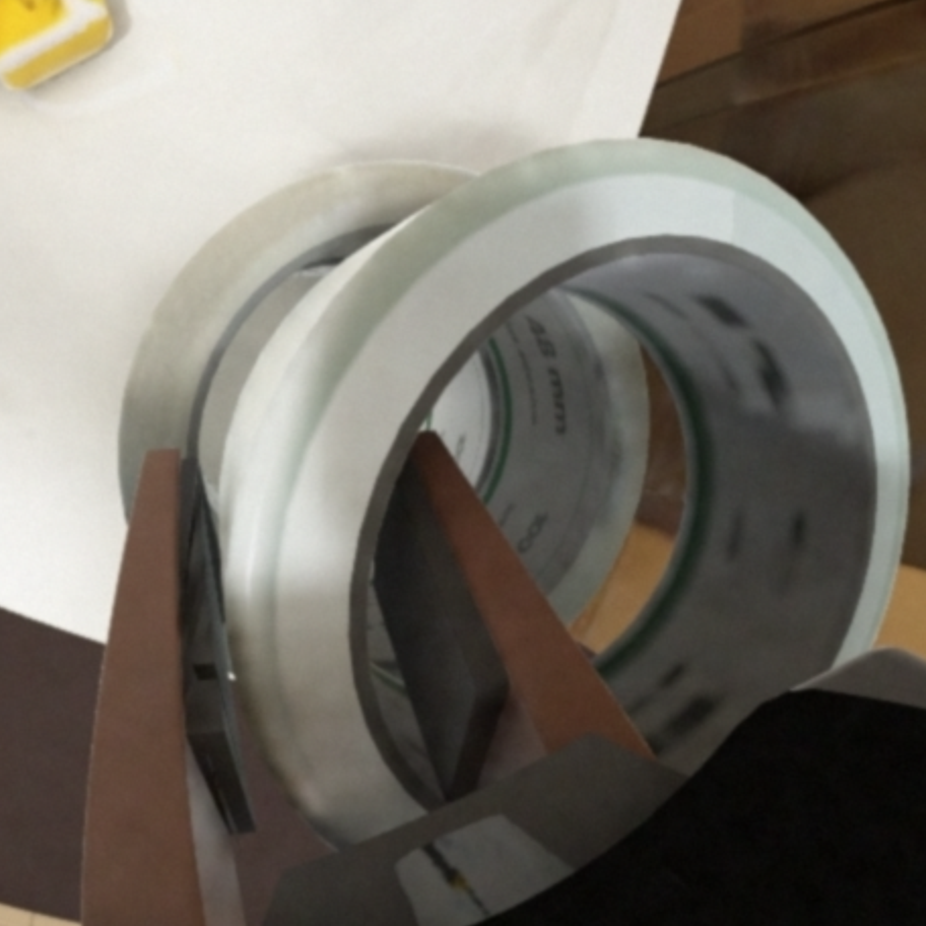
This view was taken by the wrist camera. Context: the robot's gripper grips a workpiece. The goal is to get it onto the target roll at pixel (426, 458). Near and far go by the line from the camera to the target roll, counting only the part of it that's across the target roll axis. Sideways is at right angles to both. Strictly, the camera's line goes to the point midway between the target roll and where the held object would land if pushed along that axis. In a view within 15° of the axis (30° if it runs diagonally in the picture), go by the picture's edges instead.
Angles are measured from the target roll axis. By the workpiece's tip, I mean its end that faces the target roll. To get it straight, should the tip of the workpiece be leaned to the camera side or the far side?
Lean it 5° to the camera side.

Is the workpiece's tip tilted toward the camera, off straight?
No.

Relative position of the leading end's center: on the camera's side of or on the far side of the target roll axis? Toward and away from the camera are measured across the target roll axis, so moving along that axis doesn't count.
far side

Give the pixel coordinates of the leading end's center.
[520, 503]

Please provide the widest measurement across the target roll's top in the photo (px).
565 px

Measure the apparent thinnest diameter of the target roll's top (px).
524 px

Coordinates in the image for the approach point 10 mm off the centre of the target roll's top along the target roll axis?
[449, 469]

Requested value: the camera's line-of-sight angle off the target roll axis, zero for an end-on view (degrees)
25 degrees

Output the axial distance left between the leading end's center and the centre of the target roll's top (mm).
9 mm

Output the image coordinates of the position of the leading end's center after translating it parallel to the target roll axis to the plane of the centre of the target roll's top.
[496, 492]

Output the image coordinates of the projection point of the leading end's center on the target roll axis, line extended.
[446, 468]

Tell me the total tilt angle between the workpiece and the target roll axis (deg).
5 degrees
